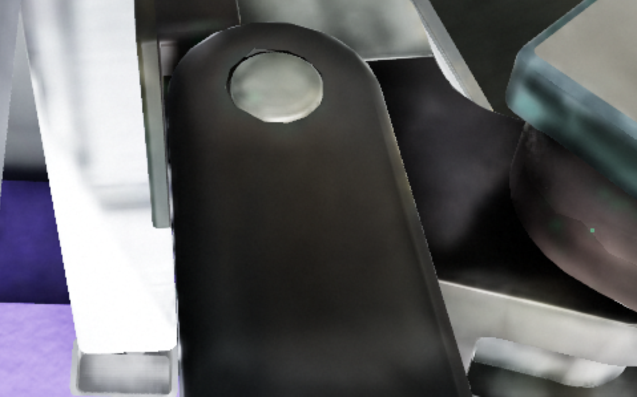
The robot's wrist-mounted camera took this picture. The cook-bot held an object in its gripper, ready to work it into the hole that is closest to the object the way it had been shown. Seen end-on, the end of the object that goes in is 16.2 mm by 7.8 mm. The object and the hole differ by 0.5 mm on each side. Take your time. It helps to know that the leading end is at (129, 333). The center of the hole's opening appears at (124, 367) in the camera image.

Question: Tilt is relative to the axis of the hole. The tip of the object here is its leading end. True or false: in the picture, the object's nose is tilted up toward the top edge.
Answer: False

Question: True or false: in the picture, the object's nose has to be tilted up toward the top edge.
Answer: True

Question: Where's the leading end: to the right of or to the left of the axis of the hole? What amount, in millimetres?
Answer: Right, 1 mm

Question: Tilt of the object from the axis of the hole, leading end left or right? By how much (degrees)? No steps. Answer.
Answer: Right, 4°

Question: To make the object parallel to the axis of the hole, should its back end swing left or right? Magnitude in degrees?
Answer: Right, 4°

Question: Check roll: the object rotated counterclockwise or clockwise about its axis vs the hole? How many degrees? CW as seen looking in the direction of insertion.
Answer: Counterclockwise, 5°

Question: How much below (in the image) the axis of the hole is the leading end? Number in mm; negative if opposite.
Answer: -2

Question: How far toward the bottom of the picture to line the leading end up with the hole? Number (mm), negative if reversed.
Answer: 2
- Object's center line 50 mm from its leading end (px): (109, 135)
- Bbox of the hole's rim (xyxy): [75, 340, 172, 395]
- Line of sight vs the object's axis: 30°

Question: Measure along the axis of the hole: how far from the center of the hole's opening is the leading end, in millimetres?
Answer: Unclear when looking along the axis: roughly 10 to 29 mm. A look from the side would settle it.
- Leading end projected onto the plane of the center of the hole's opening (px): (128, 354)
